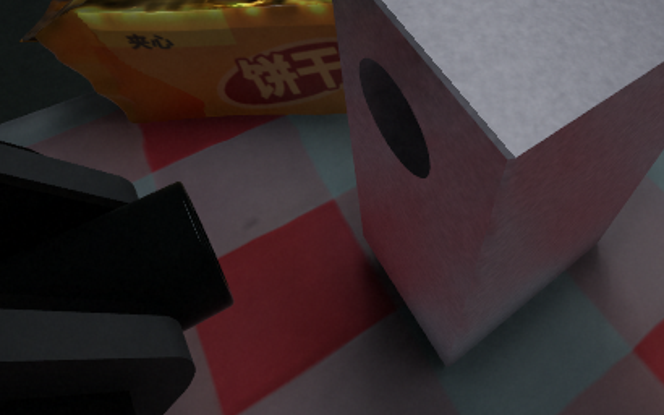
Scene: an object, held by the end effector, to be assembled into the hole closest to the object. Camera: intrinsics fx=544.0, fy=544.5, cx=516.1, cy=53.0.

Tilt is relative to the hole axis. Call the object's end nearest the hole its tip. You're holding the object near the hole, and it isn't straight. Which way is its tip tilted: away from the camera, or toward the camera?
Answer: away
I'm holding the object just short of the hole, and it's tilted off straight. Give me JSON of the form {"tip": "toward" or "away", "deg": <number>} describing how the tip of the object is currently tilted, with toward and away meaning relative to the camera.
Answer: {"tip": "away", "deg": 2}
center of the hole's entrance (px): (392, 118)
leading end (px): (208, 241)
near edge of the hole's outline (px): (411, 107)
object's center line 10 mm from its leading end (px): (111, 289)
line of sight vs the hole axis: 74 deg
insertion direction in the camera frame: [0.76, -0.40, 0.51]
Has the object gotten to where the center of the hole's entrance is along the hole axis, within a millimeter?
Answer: no
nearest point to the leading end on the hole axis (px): (197, 221)
